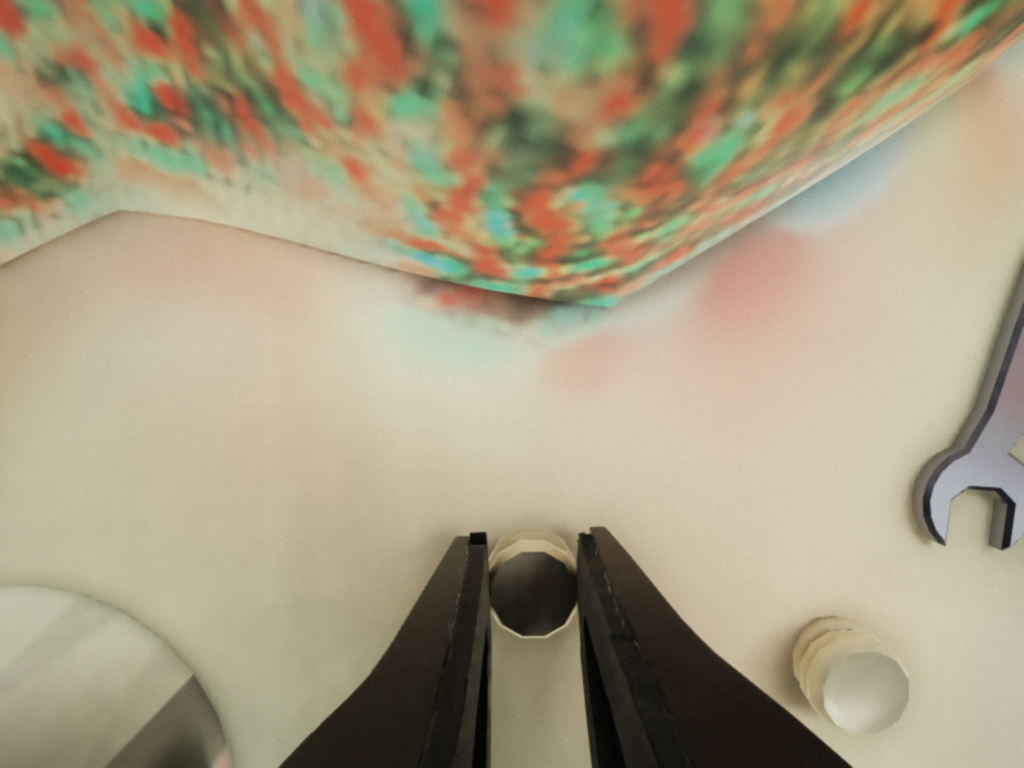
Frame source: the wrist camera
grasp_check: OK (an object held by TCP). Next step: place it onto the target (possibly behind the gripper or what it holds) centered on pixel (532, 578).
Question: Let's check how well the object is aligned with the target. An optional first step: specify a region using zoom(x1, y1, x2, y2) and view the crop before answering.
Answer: zoom(440, 520, 610, 690)
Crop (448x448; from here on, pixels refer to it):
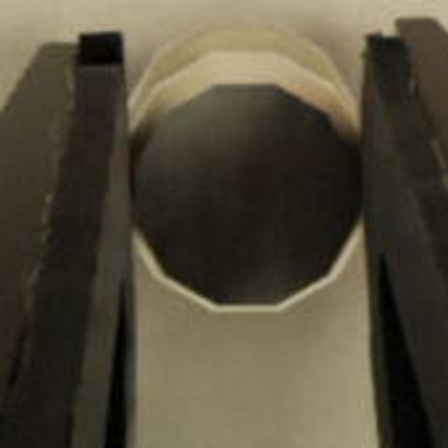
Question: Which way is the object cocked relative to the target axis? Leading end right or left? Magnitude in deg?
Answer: 0°
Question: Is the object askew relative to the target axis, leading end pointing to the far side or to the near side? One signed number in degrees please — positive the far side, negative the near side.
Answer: 4
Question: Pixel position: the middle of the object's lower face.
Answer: [244, 169]
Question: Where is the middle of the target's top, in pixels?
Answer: [243, 153]
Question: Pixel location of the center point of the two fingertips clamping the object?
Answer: [243, 107]
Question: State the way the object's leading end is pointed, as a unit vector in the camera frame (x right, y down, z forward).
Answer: [0.01, 0.00, 1.00]
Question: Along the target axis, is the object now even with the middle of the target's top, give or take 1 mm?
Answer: no
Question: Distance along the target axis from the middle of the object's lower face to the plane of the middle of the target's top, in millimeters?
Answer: 3.3 mm
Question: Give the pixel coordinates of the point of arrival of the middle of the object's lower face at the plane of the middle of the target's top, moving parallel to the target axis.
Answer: [242, 149]
